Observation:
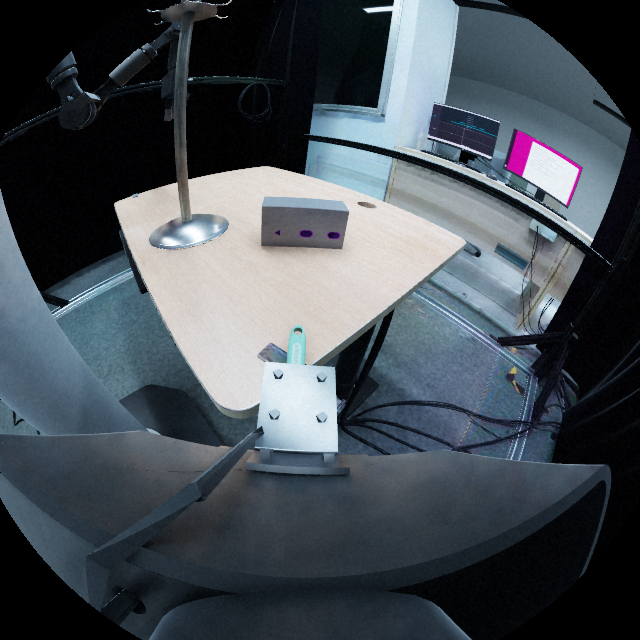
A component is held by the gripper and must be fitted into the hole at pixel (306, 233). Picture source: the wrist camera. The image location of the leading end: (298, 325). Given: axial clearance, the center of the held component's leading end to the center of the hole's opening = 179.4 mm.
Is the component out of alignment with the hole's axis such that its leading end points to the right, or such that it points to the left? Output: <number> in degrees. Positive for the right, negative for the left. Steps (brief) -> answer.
Leading end at (298, 325)
30 mm back along its center line: (296, 355)
If it were straight, that would be at (300, 352)
The difference has a component of 4.8 px to the left
At about 1.24 px/mm, that's 4.8 / 1.24 = 3.9 mm
Its rear end leans asin(3.9 / 30) = 7° that way, so its leading end points to the right
Final answer: 7
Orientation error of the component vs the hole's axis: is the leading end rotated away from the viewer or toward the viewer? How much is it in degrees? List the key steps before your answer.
If it were straight, the component would be seen about 46° from end-on
It's seen about 54° from end-on
Its rear end leans 54 - 46 = 8° away from the viewer, so its leading end points toward the viewer
Final answer: toward, 8 degrees
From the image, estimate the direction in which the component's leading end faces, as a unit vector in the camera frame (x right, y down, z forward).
[0.01, -0.79, 0.61]
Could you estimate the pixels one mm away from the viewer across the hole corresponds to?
0.6
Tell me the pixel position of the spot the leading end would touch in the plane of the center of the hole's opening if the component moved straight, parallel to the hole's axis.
(292, 236)
